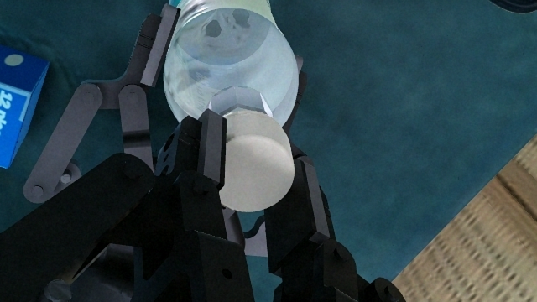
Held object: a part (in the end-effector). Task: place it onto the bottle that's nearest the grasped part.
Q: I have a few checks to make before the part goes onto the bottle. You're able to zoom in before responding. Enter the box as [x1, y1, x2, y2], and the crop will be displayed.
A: [170, 50, 320, 200]
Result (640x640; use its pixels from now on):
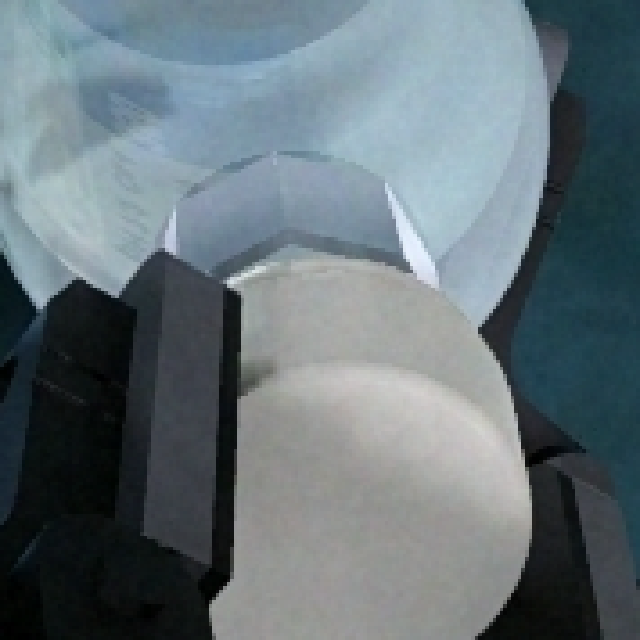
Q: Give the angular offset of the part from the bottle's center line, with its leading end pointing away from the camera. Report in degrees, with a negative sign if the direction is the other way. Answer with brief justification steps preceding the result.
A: Leading end at (321, 417)
10 mm back along its center line: (330, 480)
If it were straight, that would be at (333, 480)
The difference has a component of 1.1 px towards the camera
At about 10.65 px/mm, that's 1.1 / 10.65 = 0.1 mm
Its back end leans asin(0.1 / 10) = 1° that way, so its leading end points away from the camera
Answer: 1
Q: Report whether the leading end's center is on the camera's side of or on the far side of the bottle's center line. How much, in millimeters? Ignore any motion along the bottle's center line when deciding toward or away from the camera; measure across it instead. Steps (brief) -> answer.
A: Leading end at (321, 417), bottle at (305, 367)
Gap along the axis ≈ 3.0 mm
Pushed straight on, it lands at (317, 398)
Its miss has a component of 33.6 px away from the camera
Scale that way ≈ 10.36 px/mm
Offset = 33.6 / 10.36 = 3.2 mm
Answer: Far side, 3.2 mm
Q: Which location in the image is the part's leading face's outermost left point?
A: (142, 448)
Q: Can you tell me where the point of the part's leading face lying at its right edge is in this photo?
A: (499, 385)
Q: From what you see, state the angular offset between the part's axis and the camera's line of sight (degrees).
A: 30°
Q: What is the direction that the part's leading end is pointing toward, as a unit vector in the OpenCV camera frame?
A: [-0.11, -0.50, 0.86]
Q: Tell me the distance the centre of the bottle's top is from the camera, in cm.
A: 19.2 cm
